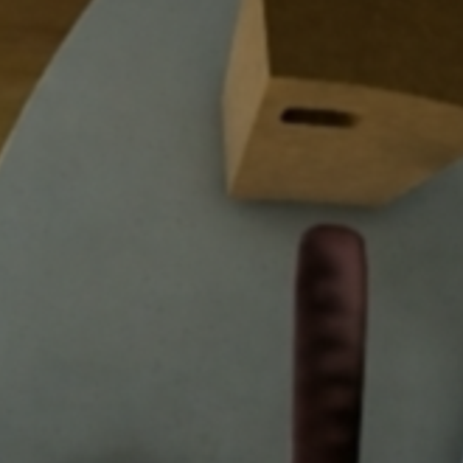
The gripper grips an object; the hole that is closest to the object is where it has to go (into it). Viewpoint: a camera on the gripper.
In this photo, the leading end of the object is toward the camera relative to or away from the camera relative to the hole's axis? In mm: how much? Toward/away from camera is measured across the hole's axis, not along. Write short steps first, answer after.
Leading end at (330, 225), hole at (321, 117)
Gap along the axis ≈ 33.2 mm
Pushed straight in, it lands at (323, 118)
Its miss has a component of 0.3 px away from the camera
Scale that way ≈ 1.46 px/mm
Offset = 0.3 / 1.46 = 0.2 mm
Final answer: 0.2 mm away
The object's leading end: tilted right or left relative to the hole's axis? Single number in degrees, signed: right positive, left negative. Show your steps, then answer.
Leading end at (330, 225)
50 mm back along its center line: (329, 405)
If it were straight, that would be at (334, 407)
The difference has a component of 4.8 px left
At about 3.71 px/mm, that's 4.8 / 3.71 = 1.3 mm
Its back end leans asin(1.3 / 50) = 1° that way, so its leading end points right
Final answer: +1
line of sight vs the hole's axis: 64 deg
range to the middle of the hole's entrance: 15.5 cm
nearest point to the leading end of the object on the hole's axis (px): (328, 225)
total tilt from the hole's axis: 4 deg
